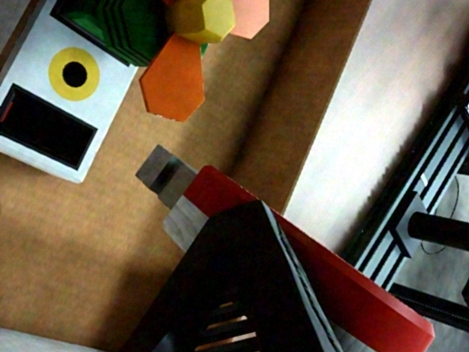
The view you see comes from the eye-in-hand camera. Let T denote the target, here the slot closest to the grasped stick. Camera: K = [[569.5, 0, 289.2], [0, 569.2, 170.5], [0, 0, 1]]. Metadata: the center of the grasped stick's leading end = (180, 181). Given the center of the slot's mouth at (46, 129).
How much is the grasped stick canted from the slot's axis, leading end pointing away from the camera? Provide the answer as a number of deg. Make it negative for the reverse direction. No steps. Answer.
6

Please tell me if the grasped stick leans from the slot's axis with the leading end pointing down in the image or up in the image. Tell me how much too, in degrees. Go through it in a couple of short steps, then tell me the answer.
Leading end at (180, 181)
50 mm back along its center line: (254, 243)
If it were straight, that would be at (280, 207)
The difference has a component of 40.8 px down in the image
At about 3.48 px/mm, that's 40.8 / 3.48 = 11.7 mm
Its rear end leans asin(11.7 / 50) = 14° that way, so its leading end points up in the image
So: Up, 14°

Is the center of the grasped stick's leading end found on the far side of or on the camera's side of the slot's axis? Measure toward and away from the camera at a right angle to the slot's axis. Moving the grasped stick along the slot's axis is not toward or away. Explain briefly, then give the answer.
Leading end at (180, 181), slot at (46, 129)
Gap along the axis ≈ 86.2 mm
Pushed straight in, it lands at (69, 152)
Its miss has a component of 28.0 px away from the camera
Scale that way ≈ 2.2 px/mm
Offset = 28.0 / 2.2 = 12.7 mm
So: Far side

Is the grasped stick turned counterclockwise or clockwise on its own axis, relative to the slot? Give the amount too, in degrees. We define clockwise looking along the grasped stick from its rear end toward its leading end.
Clockwise, 4°

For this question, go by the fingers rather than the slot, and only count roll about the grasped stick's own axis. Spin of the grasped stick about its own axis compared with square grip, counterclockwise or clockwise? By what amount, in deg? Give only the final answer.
Counterclockwise, 12°

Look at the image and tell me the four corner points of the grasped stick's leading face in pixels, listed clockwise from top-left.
(155, 142), (222, 188), (202, 215), (133, 173)

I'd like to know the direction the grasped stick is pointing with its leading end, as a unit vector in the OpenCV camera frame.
[-0.57, -0.34, 0.75]

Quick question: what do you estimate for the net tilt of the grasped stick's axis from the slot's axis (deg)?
15°
